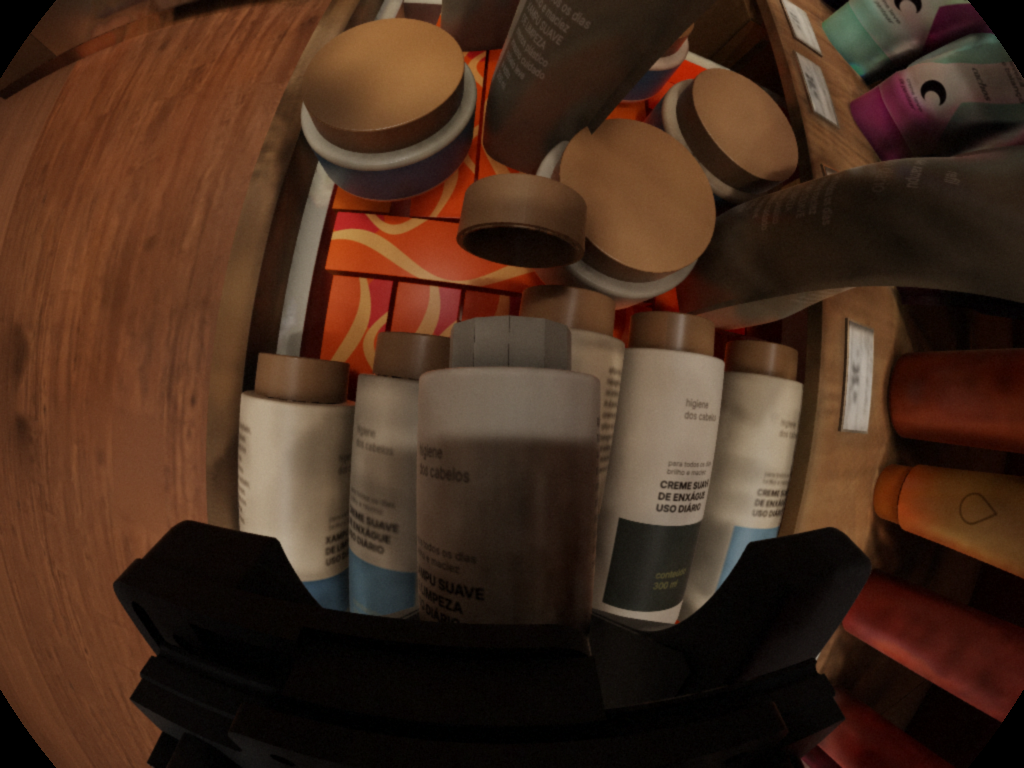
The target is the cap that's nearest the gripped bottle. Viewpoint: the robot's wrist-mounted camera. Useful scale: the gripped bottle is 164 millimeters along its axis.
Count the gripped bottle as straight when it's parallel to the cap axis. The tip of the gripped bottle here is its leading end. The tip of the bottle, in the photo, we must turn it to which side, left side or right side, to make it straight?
right
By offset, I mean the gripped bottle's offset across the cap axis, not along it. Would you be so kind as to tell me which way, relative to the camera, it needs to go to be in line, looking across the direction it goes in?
Away from the camera
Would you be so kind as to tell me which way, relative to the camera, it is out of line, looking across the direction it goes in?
Toward the camera
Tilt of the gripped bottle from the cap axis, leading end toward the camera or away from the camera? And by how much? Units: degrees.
away, 5°
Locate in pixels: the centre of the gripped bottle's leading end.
x=510, y=331
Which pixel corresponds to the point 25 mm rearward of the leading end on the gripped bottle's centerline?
x=509, y=407
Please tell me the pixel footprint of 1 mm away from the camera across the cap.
0.9
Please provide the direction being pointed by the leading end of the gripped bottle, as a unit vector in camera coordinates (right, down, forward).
[0.02, -1.00, 0.10]
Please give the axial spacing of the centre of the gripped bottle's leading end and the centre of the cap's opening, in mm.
30 mm
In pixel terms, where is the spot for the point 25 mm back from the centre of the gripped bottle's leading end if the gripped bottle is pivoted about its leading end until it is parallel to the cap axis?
x=501, y=406
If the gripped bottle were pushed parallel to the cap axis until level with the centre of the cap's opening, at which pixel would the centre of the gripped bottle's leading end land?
x=521, y=244
